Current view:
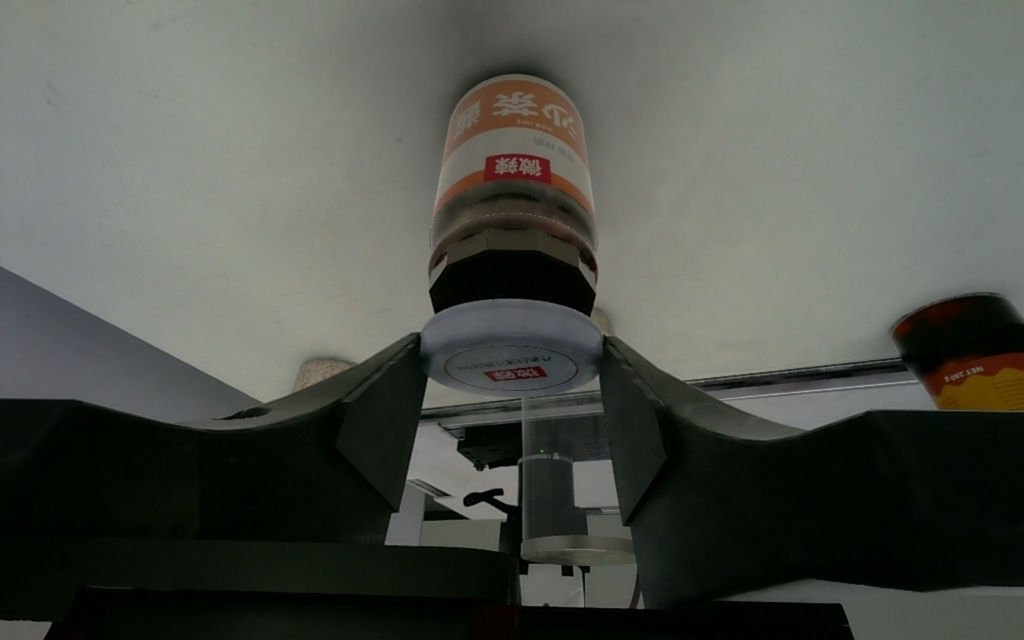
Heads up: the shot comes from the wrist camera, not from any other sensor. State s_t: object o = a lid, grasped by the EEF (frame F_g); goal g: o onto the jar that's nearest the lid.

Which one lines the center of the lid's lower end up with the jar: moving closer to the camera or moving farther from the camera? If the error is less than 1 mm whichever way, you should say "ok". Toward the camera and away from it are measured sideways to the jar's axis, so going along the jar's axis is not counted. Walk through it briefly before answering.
Leading end at (511, 341), jar at (512, 306)
Gap along the axis ≈ 6.9 mm
Pushed straight on, it lands at (512, 325)
Its miss has a component of 19.1 px farther from the camera
Scale that way ≈ 1.65 px/mm
Offset = 19.1 / 1.65 = 11.6 mm
=> Closer
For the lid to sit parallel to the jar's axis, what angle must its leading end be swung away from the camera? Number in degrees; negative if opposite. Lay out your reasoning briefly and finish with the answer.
Leading end at (511, 341)
10 mm back along its center line: (511, 368)
If it were straight, that would be at (511, 367)
The difference has a component of 2.0 px farther from the camera
At about 1.4 px/mm, that's 2.0 / 1.4 = 1.4 mm
Its back end leans asin(1.4 / 10) = 8° that way, so its leading end points closer to the camera
=> +8
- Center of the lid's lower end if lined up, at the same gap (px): (511, 323)
